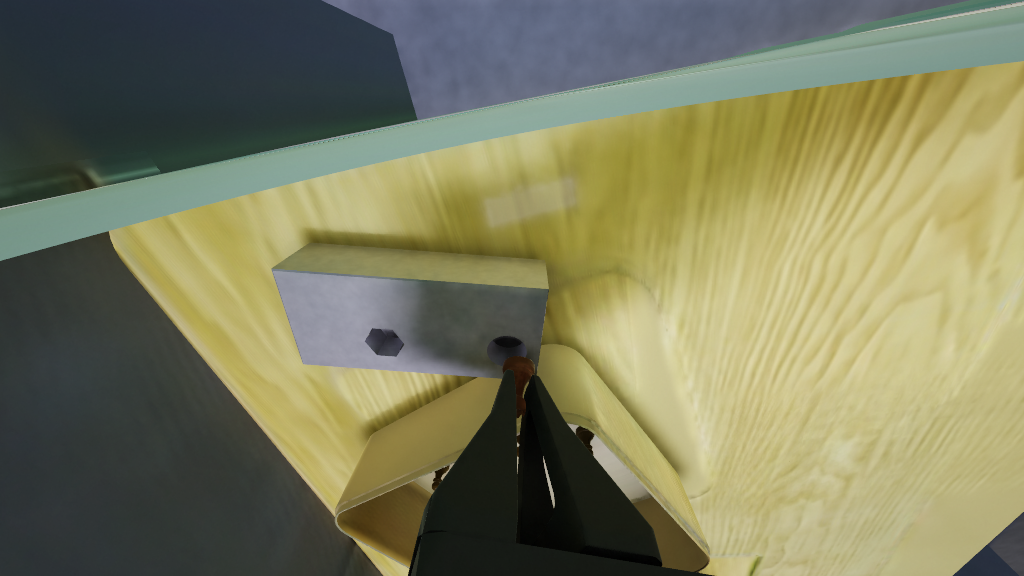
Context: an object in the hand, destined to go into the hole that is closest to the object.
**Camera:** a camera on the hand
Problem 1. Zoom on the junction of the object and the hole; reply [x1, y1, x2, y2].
[470, 290, 590, 410]
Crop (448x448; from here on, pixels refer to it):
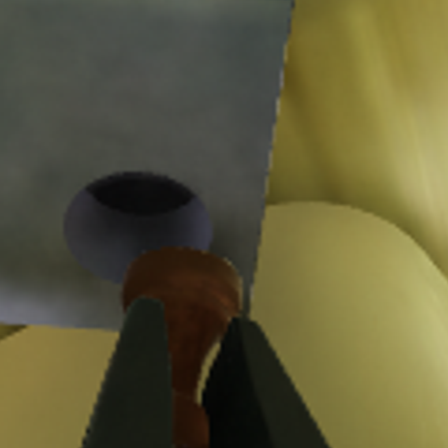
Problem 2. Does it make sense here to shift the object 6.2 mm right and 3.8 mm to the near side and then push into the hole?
No. That move goes the wrong way. Tilt the object's tail end 3° right and 12° to the near side, pivoting on its leading end. Shift the object 6.2 mm left and 3.8 mm to the near side. Then slide it straight in.
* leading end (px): (182, 281)
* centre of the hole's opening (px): (137, 230)
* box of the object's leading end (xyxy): [123, 245, 241, 314]
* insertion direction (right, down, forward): [0.03, -0.50, 0.87]
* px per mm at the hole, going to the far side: 5.8
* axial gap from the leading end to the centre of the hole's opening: 5.0 mm
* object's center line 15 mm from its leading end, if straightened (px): (180, 368)
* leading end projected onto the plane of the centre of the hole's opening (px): (183, 255)
